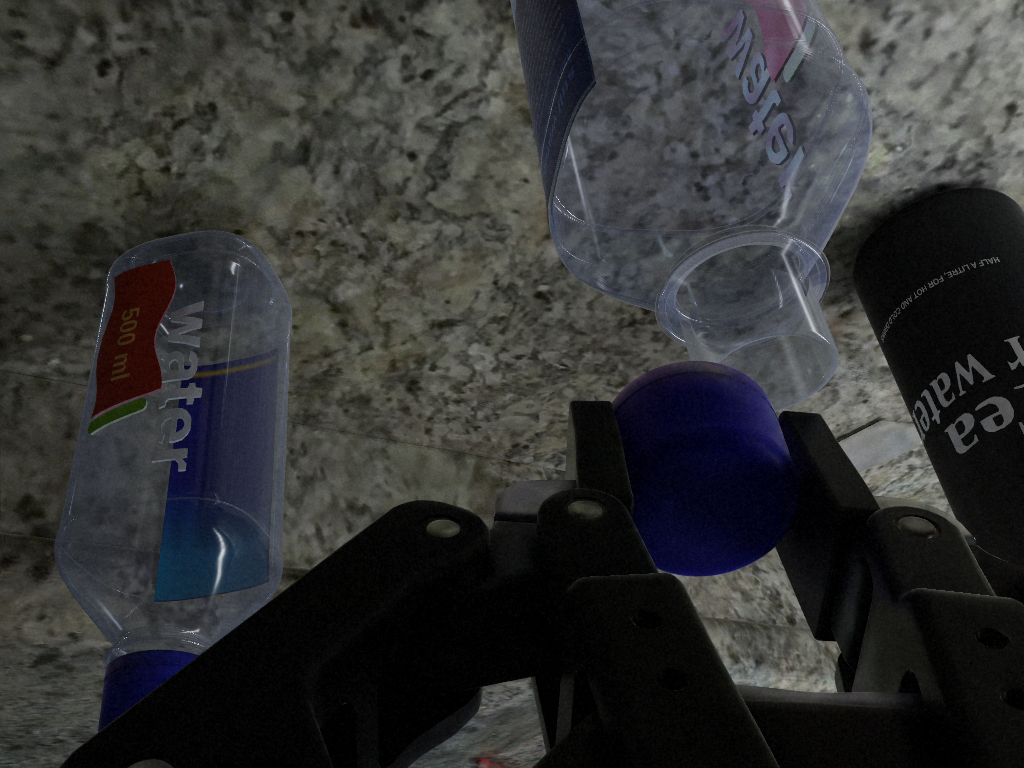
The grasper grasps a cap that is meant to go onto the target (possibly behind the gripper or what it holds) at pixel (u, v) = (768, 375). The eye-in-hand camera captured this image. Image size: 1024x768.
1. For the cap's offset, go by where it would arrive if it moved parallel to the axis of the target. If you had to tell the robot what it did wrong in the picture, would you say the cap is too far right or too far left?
I'd say it's too far left.
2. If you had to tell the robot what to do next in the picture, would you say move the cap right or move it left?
I'd say move it right.
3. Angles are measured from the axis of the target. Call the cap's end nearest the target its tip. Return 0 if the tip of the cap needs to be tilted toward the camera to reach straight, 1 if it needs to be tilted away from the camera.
0
